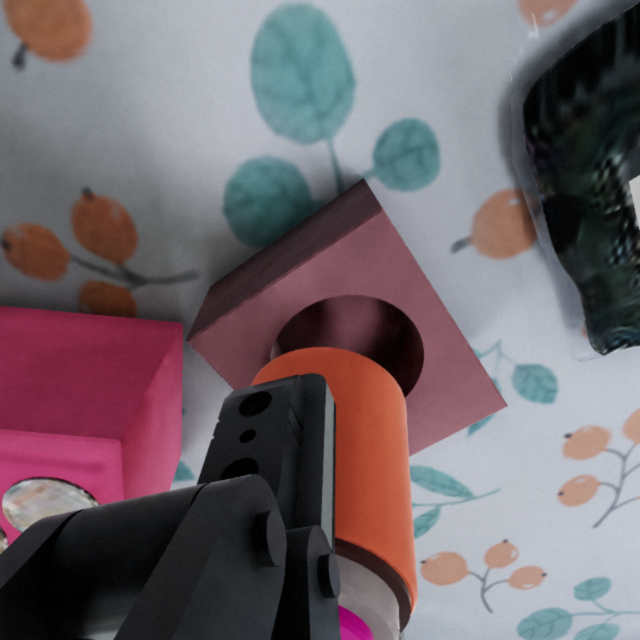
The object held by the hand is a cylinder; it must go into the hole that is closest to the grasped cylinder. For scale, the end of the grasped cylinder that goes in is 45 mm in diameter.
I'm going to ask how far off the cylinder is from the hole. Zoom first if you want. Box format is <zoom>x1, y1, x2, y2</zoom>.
<zoom>180, 240, 520, 580</zoom>
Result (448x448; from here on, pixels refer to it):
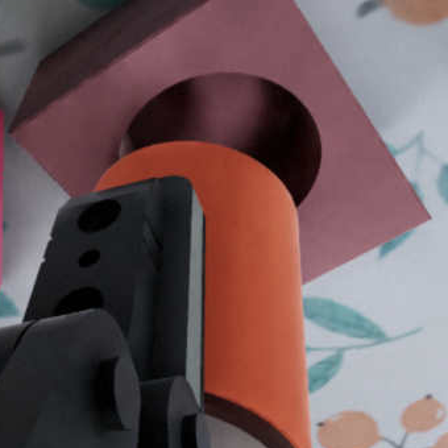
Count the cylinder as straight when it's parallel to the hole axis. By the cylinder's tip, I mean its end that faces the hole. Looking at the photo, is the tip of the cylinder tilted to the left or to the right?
To the right.
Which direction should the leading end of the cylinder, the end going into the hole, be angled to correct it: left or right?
left
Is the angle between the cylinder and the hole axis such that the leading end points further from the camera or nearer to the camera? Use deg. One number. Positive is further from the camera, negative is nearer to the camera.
-4
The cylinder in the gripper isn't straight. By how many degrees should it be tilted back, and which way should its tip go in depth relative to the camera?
4°, tip away from the camera
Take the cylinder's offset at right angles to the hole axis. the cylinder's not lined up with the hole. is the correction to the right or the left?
to the right
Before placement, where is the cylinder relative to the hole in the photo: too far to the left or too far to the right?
It's too far to the left.
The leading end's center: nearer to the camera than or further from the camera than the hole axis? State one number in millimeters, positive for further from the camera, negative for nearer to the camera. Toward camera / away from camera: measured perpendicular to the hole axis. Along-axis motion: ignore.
7.0
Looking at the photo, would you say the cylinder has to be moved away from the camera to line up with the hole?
No
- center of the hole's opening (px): (220, 163)
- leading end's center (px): (192, 220)
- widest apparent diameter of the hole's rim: 204 px
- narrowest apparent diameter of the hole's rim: 167 px
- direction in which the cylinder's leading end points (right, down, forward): [0.12, -0.54, 0.83]
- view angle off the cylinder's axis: 44 deg
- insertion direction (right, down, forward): [-0.03, -0.46, 0.89]
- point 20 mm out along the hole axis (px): (228, 219)
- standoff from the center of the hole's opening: 10.2 mm
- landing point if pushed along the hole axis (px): (190, 192)
